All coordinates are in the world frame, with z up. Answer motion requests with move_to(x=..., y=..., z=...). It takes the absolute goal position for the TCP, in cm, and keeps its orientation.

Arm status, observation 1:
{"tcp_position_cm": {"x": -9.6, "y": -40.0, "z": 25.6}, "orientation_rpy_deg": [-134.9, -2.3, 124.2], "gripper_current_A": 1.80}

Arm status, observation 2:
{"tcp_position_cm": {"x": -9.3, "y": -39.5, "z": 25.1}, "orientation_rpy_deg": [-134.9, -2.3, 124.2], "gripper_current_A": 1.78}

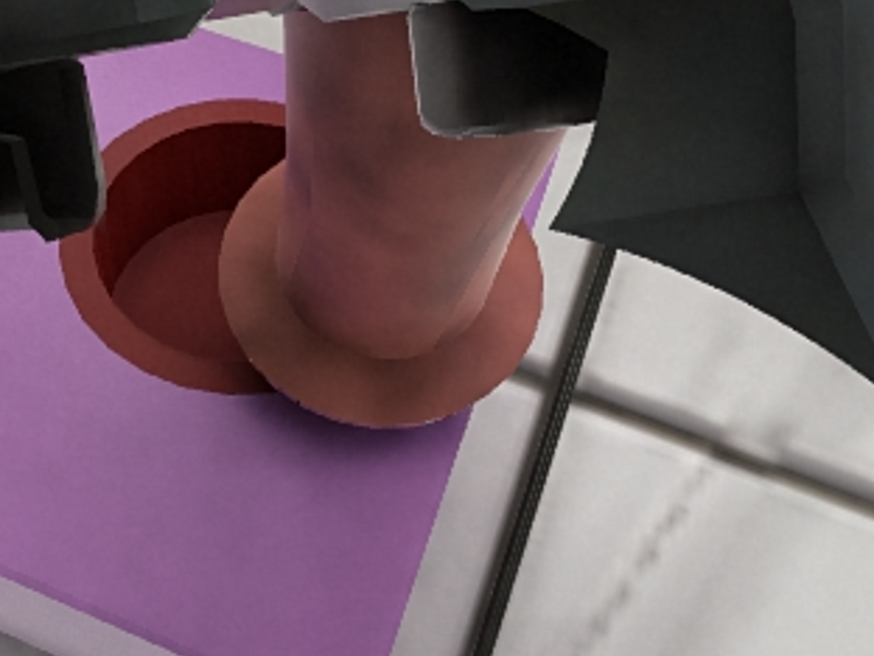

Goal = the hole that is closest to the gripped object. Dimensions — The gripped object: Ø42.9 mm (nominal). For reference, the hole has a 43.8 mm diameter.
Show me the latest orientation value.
[-134.9, -2.3, 124.2]

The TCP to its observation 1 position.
move_to(x=-9.6, y=-40.0, z=25.6)

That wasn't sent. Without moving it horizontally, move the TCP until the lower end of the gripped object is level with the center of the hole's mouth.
move_to(x=-9.3, y=-39.5, z=24.3)
